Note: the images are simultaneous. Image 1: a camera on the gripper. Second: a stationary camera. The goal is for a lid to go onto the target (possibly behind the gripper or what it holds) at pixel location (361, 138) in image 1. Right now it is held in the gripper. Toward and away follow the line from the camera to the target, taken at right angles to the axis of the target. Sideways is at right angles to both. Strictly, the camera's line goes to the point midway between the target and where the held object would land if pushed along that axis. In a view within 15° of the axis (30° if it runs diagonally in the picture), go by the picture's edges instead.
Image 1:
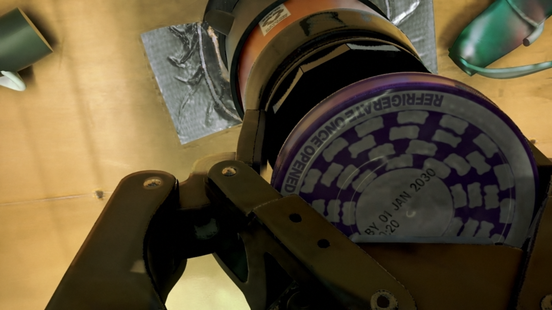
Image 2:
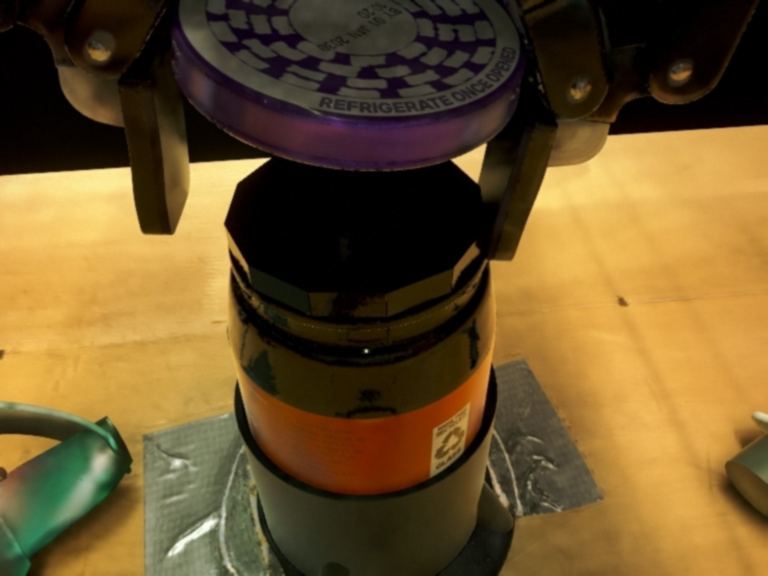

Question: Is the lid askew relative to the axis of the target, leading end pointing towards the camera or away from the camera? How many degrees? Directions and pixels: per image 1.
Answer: 9° away
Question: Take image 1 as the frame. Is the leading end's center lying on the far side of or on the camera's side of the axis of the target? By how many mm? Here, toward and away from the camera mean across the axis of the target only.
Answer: 1 mm to the far side
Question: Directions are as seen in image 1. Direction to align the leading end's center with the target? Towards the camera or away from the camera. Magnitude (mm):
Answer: 1 mm towards
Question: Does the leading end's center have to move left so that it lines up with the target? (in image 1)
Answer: no
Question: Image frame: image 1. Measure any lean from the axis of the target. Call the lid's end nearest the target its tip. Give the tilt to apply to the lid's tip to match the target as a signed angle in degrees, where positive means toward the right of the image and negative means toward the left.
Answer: -3°
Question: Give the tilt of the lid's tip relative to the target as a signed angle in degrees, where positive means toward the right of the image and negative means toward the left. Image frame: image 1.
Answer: +3°
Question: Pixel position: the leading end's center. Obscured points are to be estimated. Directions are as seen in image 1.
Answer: (396, 198)
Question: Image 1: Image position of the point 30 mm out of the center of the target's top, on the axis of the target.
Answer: (392, 186)
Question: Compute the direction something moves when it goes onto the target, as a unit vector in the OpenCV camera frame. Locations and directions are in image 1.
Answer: [-0.12, -0.45, 0.88]
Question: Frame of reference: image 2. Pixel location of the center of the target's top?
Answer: (356, 203)
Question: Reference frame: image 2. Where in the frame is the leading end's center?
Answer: (350, 60)
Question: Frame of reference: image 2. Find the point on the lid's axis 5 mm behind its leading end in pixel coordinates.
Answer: (352, 36)
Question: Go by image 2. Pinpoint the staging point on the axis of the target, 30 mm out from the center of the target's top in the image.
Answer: (350, 80)
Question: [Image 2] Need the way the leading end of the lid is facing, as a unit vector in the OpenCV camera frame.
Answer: [-0.13, 0.64, 0.76]
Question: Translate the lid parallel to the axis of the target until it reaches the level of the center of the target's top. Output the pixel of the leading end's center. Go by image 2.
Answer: (356, 199)
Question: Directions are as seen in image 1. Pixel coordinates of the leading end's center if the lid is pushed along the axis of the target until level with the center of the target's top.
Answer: (360, 143)
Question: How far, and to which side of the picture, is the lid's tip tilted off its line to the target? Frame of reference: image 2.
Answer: 7° to the left
